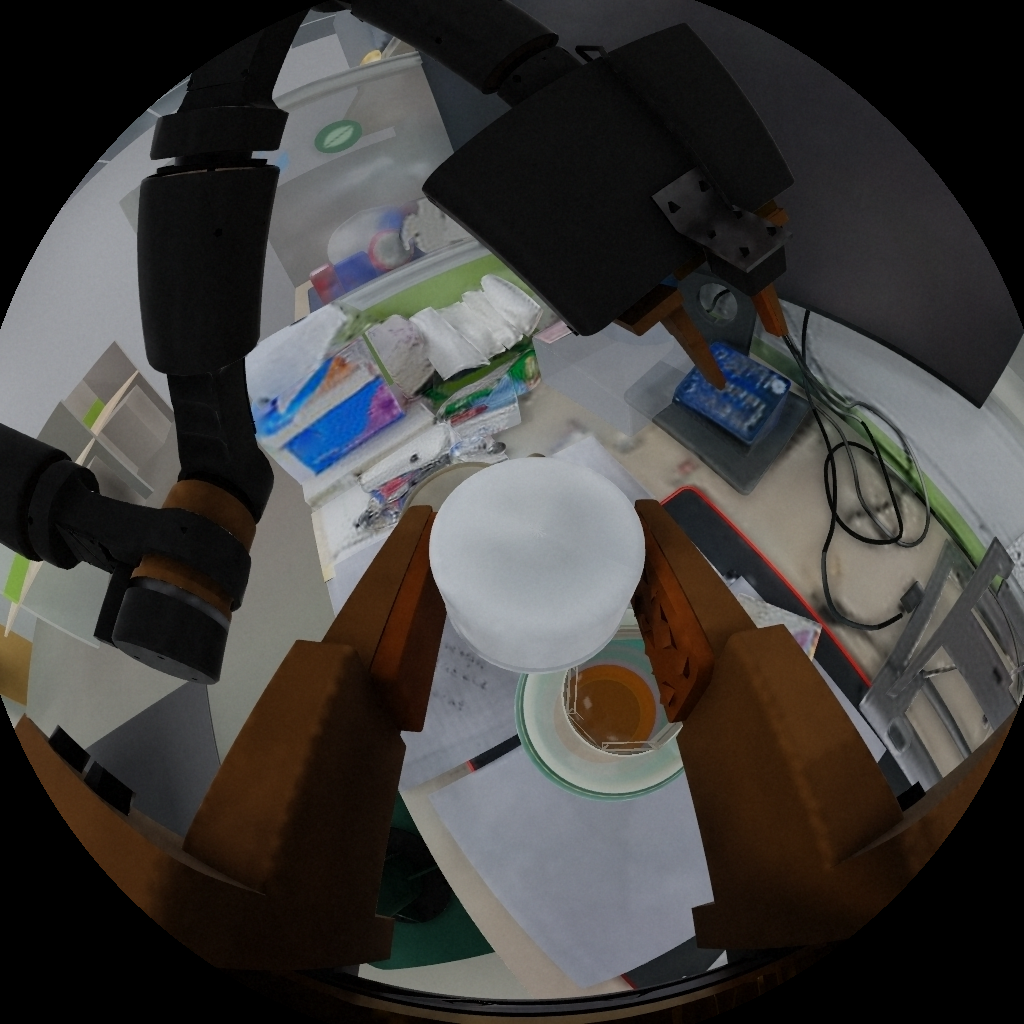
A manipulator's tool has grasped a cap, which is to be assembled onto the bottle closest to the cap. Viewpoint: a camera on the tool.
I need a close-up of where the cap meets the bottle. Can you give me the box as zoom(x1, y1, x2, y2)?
zoom(380, 420, 860, 900)
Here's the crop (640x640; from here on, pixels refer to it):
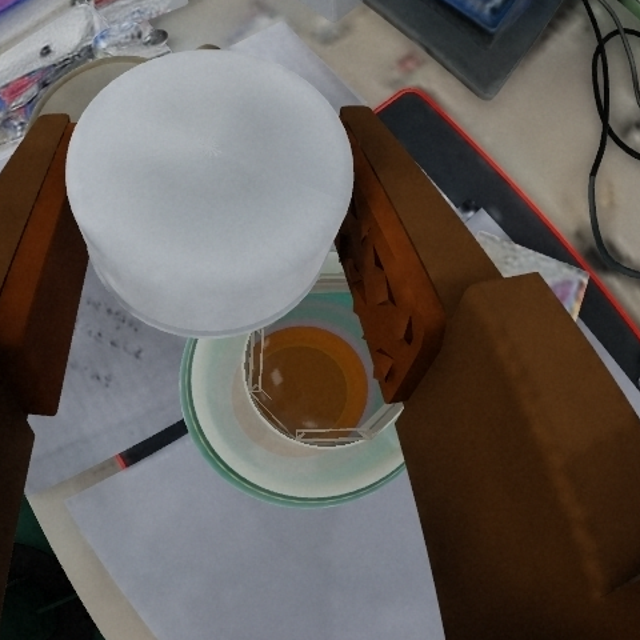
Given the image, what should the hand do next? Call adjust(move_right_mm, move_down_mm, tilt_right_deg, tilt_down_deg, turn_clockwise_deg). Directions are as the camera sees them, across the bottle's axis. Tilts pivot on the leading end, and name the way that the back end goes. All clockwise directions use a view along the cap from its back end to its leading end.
adjust(15.2, 16.9, -9, 4, 0)
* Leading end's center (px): (208, 220)
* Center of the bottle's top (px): (337, 355)
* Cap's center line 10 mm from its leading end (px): (209, 179)
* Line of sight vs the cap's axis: 26 degrees
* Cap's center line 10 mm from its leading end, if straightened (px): (195, 186)
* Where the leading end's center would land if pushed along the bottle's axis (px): (220, 248)
